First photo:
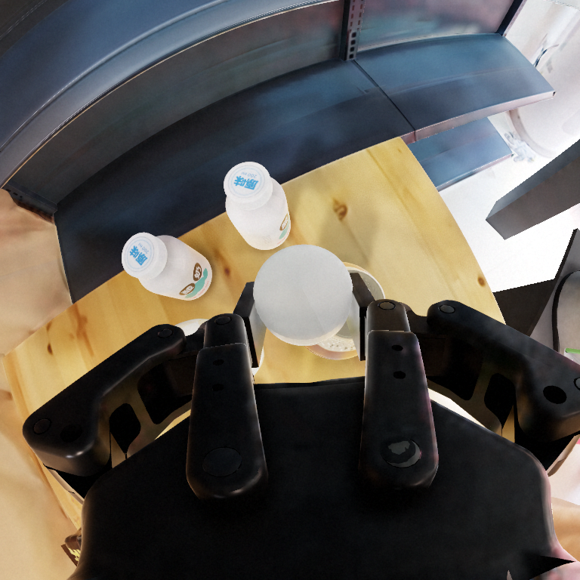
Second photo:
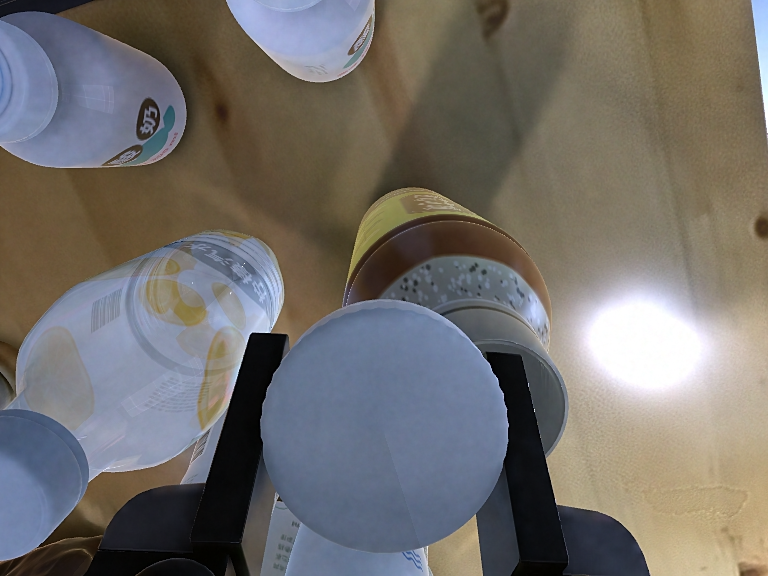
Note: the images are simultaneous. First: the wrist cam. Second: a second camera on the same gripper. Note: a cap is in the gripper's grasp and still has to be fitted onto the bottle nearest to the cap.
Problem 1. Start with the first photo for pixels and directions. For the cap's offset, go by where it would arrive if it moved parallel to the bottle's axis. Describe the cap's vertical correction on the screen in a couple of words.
Move it down
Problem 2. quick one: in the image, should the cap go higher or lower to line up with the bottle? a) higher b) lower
b
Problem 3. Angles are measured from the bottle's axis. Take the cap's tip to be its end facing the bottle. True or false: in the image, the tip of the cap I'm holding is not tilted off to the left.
True
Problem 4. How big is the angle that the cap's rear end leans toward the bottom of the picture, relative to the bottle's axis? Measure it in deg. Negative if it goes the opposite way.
-11
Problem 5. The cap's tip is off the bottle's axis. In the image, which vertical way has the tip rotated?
Down
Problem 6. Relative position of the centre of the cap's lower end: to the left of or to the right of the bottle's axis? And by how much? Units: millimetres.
20.7 mm left
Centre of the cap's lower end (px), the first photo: (304, 300)
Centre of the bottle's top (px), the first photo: (351, 304)
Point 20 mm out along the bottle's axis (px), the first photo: (358, 300)
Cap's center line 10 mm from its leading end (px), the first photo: (303, 293)
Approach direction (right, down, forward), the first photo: [0.06, 0.12, 0.99]
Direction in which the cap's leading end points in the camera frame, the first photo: [0.10, 0.31, 0.94]
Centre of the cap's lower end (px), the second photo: (383, 405)
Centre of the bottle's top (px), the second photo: (486, 413)
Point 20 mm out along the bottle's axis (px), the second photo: (513, 474)
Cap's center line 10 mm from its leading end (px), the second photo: (384, 422)
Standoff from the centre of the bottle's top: 5.3 mm
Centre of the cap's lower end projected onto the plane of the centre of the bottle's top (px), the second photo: (383, 392)
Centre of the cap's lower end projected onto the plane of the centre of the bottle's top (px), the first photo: (304, 301)
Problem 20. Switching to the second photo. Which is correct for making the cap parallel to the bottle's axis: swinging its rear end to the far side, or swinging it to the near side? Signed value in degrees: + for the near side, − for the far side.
-11
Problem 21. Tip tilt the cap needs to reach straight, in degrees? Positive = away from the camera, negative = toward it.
-11°
